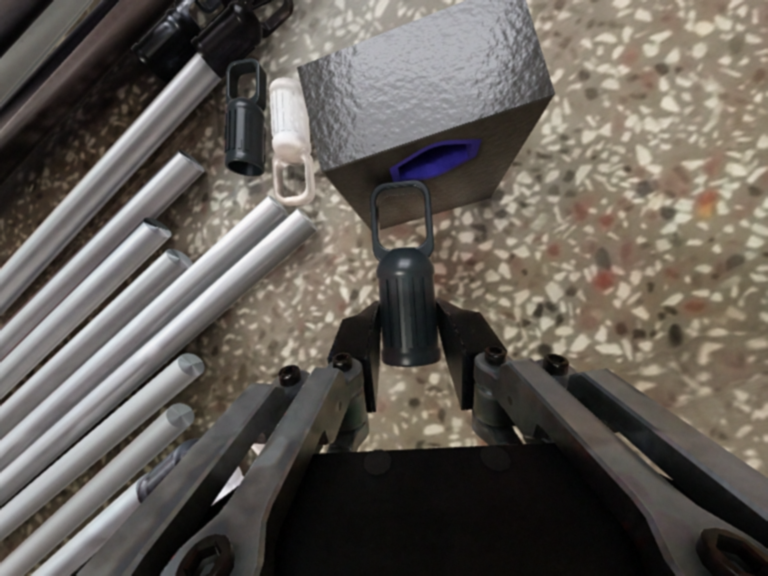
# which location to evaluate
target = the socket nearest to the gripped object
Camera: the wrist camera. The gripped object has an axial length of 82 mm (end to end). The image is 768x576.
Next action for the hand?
Tilt the gripped object's back end 10 deg right, pivoting on its leading end. Shift the gripped object 17.8 mm right and 5.2 mm to the near side. Then push it straight in.
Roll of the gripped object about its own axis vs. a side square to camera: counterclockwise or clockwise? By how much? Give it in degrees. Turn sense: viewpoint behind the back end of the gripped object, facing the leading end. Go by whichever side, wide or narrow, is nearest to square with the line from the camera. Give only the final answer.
Counterclockwise, 2 deg
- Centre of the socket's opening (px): (434, 162)
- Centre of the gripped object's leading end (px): (399, 185)
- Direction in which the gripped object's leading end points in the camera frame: [-0.07, -1.00, 0.04]
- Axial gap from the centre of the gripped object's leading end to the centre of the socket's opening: 2.5 mm
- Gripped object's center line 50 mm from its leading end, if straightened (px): (425, 287)
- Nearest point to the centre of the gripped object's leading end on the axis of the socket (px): (435, 167)
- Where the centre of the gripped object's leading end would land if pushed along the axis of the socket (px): (397, 180)
